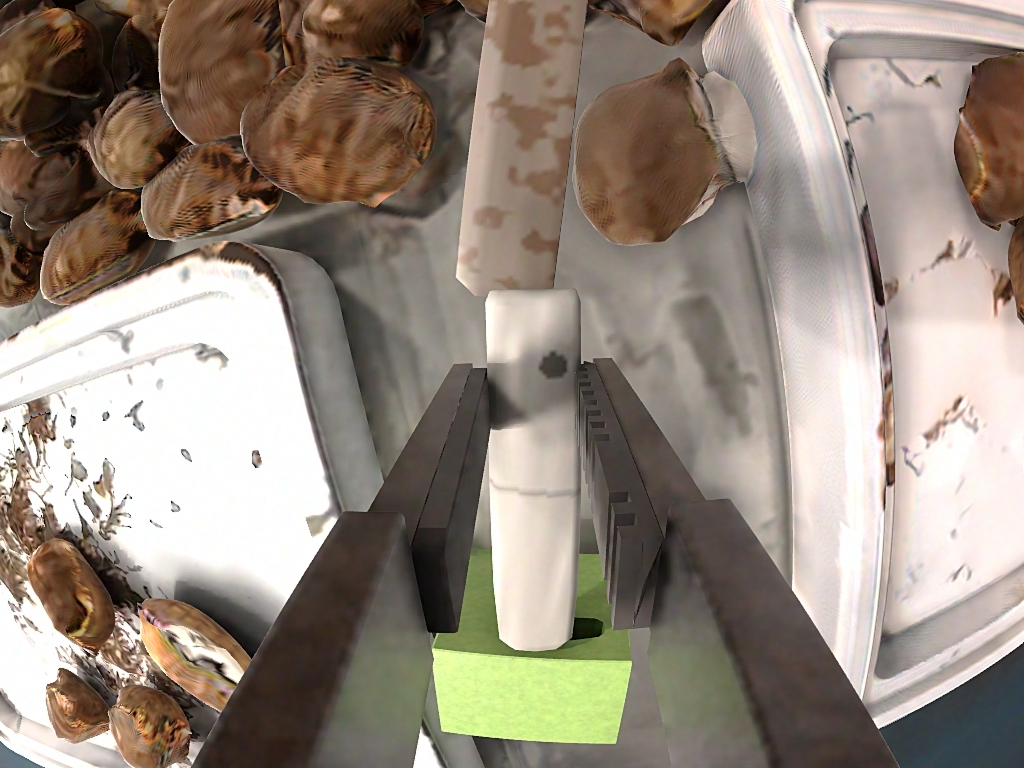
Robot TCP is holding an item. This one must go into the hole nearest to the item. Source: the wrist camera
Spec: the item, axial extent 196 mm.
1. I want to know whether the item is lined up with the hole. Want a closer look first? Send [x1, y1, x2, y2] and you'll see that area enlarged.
[340, 380, 700, 740]
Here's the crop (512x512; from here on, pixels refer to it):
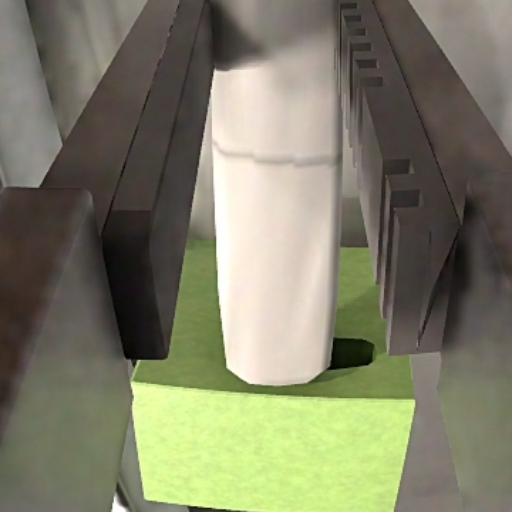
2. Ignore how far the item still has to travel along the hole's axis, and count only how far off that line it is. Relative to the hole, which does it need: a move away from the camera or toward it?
away
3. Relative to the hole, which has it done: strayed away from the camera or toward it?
toward
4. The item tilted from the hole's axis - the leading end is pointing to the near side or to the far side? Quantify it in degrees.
Far side, 11.5 deg
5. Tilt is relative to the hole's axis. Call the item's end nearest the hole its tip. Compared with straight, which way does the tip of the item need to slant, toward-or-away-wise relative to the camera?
Toward the camera
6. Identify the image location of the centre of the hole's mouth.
(327, 353)
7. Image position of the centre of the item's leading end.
(278, 376)
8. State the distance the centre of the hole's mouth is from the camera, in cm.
15.7 cm
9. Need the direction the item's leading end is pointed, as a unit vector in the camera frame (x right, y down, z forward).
[0.02, 0.91, 0.42]
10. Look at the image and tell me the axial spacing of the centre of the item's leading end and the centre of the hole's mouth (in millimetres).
3.0 mm
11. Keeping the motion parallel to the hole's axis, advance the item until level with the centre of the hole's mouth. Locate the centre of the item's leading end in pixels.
(277, 387)
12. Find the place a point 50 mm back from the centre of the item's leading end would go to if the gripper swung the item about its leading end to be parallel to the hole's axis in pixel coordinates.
(283, 148)
